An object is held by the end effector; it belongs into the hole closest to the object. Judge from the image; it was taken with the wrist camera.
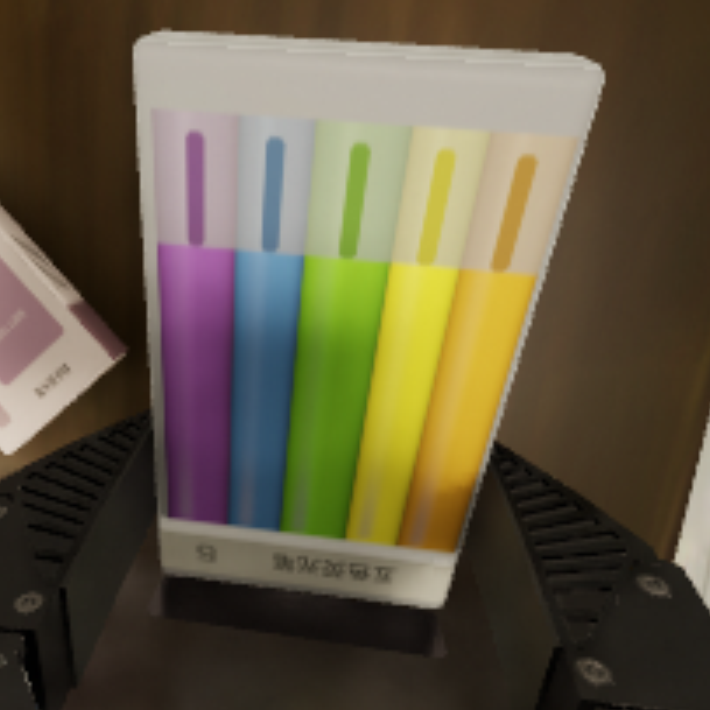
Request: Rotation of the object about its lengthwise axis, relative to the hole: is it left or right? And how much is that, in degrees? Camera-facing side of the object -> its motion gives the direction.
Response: right, 1°
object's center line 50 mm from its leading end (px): (316, 435)
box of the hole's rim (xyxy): [144, 573, 448, 659]
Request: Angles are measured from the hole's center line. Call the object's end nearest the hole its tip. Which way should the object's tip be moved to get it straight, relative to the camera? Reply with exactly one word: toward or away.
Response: toward
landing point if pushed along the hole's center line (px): (295, 614)
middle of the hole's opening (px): (295, 613)
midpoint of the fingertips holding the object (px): (314, 448)
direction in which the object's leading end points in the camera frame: [-0.04, 0.84, 0.55]
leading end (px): (300, 572)
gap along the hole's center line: 14.0 mm
